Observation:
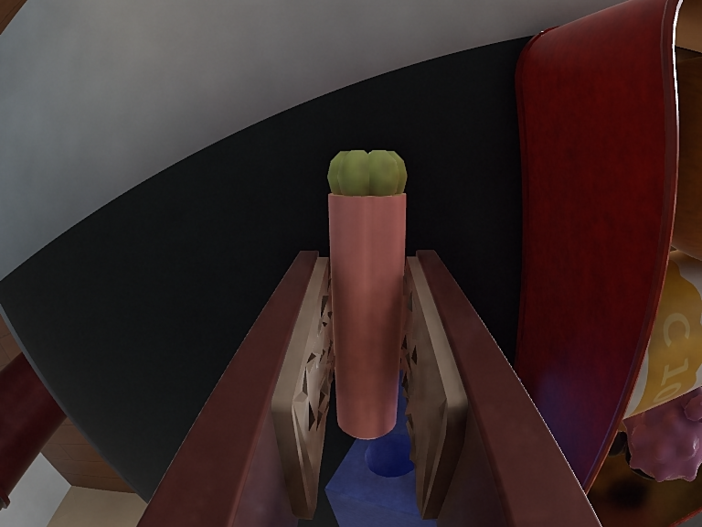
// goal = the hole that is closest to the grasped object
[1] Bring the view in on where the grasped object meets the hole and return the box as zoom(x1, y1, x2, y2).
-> zoom(250, 177, 600, 527)
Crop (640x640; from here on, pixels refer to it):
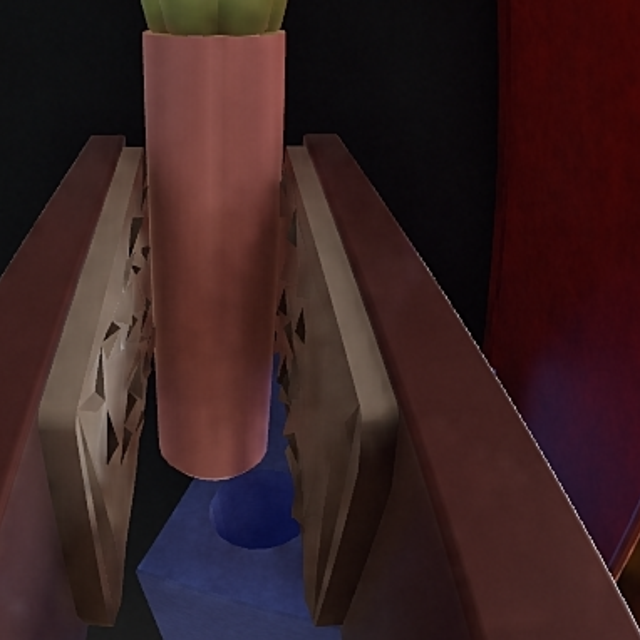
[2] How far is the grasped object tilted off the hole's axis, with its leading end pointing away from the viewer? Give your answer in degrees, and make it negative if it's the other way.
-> -6
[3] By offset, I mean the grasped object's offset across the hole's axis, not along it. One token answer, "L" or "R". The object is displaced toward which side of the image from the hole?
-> L
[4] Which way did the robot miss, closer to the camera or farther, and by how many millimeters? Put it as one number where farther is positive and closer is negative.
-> -2.0 mm
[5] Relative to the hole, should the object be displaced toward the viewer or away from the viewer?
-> Away from the viewer
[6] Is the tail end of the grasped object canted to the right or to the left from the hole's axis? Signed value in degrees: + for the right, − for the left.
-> +8
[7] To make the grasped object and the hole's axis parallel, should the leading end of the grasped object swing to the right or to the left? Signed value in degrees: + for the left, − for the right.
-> -8
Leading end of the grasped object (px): (213, 452)
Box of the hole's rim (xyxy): [209, 469, 313, 549]
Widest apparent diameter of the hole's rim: 105 px
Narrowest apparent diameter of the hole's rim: 78 px
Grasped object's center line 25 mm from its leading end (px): (214, 262)
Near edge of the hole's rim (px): (269, 548)
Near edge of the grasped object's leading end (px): (218, 488)
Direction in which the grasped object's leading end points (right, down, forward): [0.01, 0.96, 0.26]
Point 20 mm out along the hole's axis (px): (246, 404)
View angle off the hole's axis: 38 degrees
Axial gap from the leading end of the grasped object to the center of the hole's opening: 14.8 mm
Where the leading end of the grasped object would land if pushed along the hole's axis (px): (227, 524)
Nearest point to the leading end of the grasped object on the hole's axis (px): (251, 434)
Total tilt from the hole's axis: 10 degrees
